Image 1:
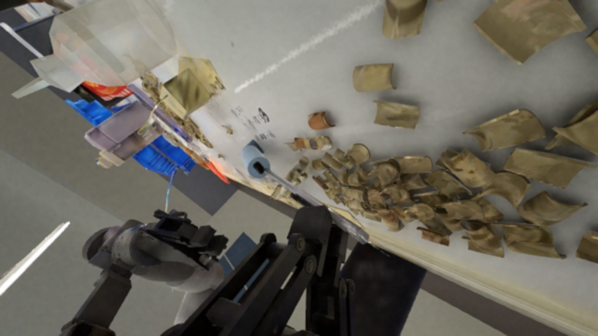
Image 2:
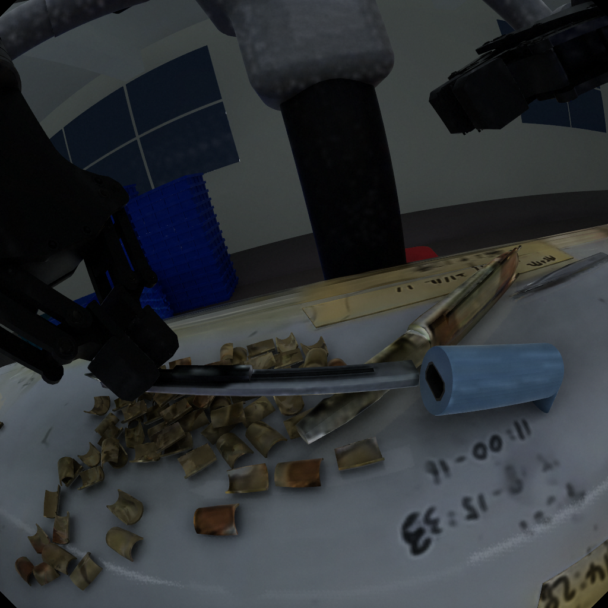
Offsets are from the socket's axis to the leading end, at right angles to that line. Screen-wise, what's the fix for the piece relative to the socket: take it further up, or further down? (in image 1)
Take it further up on the screen.
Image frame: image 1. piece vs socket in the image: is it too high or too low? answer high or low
low
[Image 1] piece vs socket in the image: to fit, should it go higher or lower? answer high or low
high
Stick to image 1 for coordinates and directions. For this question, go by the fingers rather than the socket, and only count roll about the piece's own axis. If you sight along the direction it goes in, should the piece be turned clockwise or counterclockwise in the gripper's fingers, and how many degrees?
Clockwise, 6 degrees
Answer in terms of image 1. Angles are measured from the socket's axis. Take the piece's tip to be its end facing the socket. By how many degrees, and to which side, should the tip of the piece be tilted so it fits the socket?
8° to the right
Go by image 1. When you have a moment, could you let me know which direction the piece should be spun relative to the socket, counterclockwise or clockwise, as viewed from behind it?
Clockwise
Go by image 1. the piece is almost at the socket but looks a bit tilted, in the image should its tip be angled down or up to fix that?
its tip should be angled up.
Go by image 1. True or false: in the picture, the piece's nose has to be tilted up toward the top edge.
True
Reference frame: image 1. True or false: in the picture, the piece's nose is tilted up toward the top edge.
False
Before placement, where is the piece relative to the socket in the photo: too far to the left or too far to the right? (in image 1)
It's too far to the right.
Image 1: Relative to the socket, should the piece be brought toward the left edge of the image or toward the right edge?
It should be brought toward the left edge.
